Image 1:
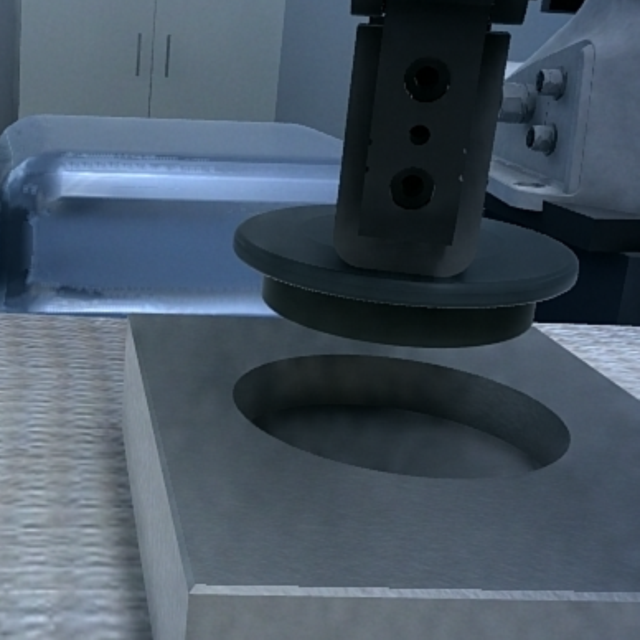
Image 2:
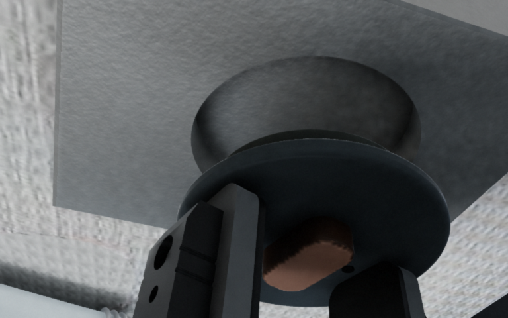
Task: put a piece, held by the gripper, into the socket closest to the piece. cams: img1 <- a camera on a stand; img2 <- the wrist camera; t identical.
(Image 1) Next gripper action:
Move the piece 3.0 mm right and 2.5 mm away from the camera. Then push it straight in.
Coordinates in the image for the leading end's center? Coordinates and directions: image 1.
[393, 304]
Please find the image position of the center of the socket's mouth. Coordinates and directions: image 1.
[395, 407]
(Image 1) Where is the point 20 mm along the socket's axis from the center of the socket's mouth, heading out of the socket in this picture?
[409, 308]
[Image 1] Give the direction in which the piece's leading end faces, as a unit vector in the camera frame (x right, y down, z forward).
[-0.03, 0.95, 0.30]
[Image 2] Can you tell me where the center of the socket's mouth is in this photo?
[303, 149]
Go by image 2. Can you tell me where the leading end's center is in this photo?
[307, 201]
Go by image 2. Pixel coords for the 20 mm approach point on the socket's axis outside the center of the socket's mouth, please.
[307, 207]
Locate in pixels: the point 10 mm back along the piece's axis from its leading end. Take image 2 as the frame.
[309, 235]
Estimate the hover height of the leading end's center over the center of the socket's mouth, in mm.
21.1
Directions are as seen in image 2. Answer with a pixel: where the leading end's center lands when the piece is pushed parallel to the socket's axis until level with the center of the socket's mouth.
[304, 139]
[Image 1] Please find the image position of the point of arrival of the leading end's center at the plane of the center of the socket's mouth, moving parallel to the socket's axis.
[379, 409]
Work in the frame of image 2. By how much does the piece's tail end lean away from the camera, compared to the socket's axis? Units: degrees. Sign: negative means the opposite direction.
-2
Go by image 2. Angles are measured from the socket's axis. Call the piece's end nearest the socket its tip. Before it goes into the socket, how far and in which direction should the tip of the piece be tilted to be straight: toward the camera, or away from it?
2° toward the camera
